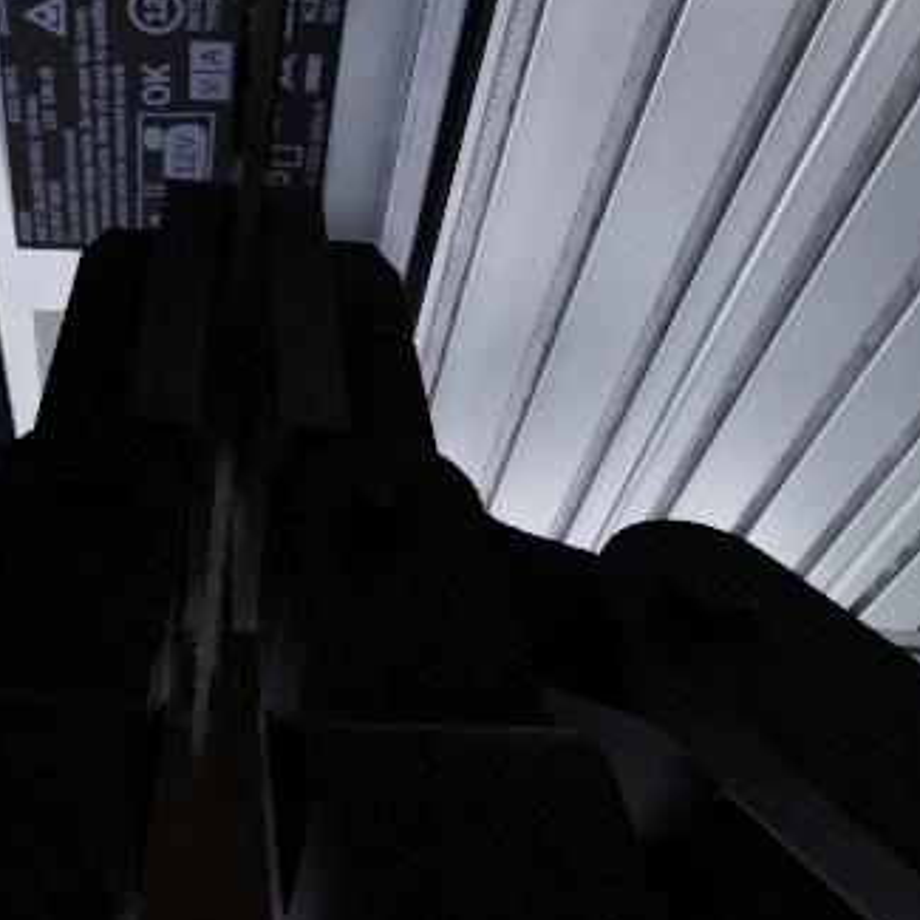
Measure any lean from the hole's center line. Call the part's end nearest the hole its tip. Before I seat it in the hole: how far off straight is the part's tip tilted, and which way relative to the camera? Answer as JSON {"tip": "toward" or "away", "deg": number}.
{"tip": "toward", "deg": 6}
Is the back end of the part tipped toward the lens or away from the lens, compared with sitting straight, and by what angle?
Away from the lens, 6°
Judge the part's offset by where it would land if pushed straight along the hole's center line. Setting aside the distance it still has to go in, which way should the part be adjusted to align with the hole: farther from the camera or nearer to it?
Farther
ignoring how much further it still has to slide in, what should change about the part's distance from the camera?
make it farther
